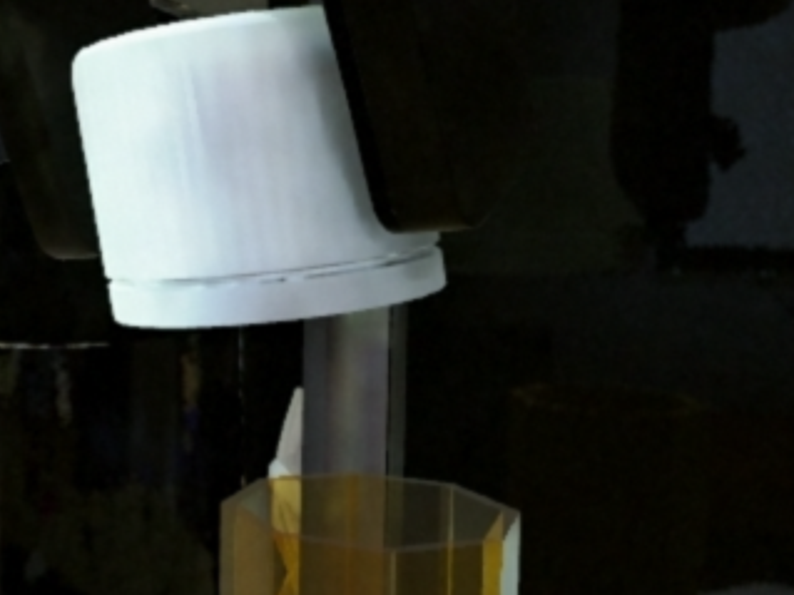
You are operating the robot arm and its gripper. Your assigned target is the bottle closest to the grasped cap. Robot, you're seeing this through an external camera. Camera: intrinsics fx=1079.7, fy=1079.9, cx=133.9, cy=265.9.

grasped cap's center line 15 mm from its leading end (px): [259, 139]
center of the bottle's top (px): [368, 506]
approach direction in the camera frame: [-0.01, 1.00, 0.05]

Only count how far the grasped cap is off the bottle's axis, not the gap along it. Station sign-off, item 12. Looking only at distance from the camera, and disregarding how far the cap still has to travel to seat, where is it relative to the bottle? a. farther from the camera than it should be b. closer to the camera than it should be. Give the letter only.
a
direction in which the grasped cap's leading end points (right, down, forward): [0.12, 0.99, 0.09]
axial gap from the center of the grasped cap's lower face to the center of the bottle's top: 17.7 mm
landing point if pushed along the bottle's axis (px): [274, 486]

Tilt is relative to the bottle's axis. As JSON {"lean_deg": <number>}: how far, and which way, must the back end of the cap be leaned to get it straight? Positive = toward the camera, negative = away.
{"lean_deg": -3.1}

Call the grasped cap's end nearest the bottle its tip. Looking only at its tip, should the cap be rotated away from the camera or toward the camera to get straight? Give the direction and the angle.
Toward the camera, 3.1°
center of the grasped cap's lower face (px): [277, 299]

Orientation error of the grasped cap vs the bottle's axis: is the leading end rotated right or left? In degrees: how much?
right, 6.9°
